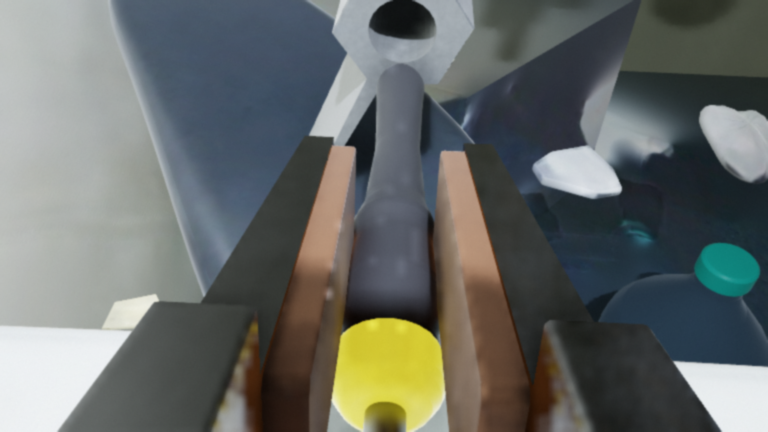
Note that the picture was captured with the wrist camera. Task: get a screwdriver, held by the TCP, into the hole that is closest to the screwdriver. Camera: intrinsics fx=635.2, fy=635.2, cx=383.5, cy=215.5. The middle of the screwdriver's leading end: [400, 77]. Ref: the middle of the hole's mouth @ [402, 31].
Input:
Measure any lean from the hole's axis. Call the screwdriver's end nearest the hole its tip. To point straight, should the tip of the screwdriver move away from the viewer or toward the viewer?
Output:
toward
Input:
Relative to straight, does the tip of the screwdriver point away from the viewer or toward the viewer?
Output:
away
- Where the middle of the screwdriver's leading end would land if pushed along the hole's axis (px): [401, 72]
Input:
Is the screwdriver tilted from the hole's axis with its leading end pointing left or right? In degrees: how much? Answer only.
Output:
Left, 1 degree
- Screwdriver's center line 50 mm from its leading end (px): [393, 241]
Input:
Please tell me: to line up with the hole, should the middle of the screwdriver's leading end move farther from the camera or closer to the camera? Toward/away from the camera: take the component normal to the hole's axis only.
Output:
Closer
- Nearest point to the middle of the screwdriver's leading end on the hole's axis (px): [401, 36]
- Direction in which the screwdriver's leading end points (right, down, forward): [0.04, -0.62, 0.78]
